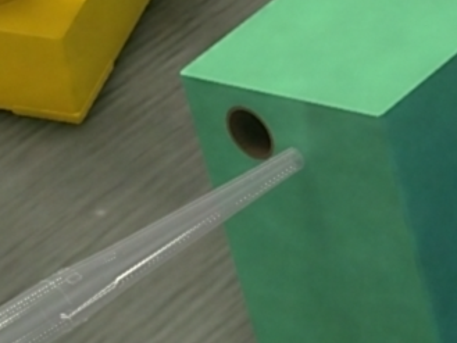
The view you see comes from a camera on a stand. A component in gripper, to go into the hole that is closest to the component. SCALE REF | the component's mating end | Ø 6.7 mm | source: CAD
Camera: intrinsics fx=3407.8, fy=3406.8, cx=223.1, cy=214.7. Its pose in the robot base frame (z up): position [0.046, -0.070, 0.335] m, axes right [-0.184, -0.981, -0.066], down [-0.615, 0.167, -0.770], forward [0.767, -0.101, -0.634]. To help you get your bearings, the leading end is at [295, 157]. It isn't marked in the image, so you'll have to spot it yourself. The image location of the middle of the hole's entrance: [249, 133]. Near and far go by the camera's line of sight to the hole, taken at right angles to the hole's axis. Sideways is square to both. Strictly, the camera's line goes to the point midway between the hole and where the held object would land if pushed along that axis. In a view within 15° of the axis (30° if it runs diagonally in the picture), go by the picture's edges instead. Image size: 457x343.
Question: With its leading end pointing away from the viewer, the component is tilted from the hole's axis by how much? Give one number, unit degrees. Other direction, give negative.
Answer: -1
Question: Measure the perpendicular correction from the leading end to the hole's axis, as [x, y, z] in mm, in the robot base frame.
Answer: [6.8, 5.6, -0.3]
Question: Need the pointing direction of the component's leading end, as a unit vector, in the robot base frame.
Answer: [0.56, -0.83, -0.05]
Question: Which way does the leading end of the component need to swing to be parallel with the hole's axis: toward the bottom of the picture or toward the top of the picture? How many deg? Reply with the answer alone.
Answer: up, 6°
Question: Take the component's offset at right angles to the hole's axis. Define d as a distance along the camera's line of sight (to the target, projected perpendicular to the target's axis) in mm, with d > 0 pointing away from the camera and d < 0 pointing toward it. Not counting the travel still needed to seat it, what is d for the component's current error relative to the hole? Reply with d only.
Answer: -5.9
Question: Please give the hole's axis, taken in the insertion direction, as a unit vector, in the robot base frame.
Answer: [0.64, -0.77, 0.00]
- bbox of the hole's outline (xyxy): [228, 109, 271, 156]
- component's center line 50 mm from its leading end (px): [20, 327]
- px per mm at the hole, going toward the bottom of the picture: 7.3
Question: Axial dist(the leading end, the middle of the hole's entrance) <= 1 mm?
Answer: yes
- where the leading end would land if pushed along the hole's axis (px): [300, 154]
